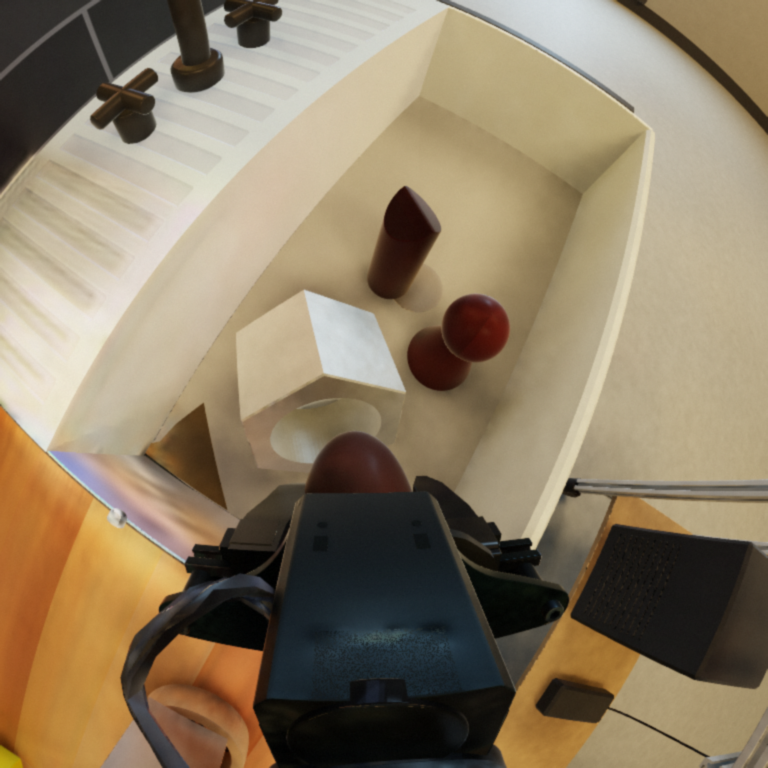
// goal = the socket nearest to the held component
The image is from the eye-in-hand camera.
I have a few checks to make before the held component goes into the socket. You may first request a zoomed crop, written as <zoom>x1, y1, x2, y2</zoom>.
<zoom>220, 220, 500, 500</zoom>
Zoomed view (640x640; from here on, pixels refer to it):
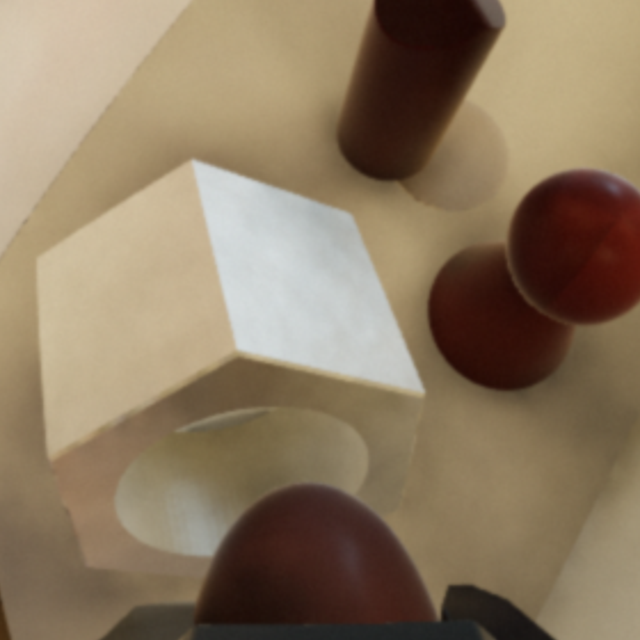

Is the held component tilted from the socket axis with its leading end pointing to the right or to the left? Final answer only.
right

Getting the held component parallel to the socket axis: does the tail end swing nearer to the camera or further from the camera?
nearer

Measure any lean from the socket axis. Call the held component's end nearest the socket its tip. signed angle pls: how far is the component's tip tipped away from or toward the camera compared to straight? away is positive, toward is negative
-9°

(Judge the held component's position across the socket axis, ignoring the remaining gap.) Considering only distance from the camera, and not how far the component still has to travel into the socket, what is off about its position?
It is too close to the camera

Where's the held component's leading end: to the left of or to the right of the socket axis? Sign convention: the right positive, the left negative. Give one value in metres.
0.0094

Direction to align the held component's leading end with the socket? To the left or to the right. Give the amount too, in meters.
0.0094 m left

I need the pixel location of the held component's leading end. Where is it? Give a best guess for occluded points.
(301, 487)

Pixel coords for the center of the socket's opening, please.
(243, 489)

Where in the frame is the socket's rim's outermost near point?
(220, 414)

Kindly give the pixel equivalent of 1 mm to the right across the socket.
5.8

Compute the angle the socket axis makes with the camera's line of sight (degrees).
58

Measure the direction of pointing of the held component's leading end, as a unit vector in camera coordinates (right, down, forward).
[-0.11, -0.87, 0.48]

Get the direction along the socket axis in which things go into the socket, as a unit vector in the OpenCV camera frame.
[-0.28, -0.75, 0.60]

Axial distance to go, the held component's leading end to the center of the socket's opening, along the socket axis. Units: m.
0.0069 m

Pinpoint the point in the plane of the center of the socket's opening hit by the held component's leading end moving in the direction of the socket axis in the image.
(291, 453)

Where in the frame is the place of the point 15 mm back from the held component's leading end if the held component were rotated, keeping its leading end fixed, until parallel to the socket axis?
(324, 567)
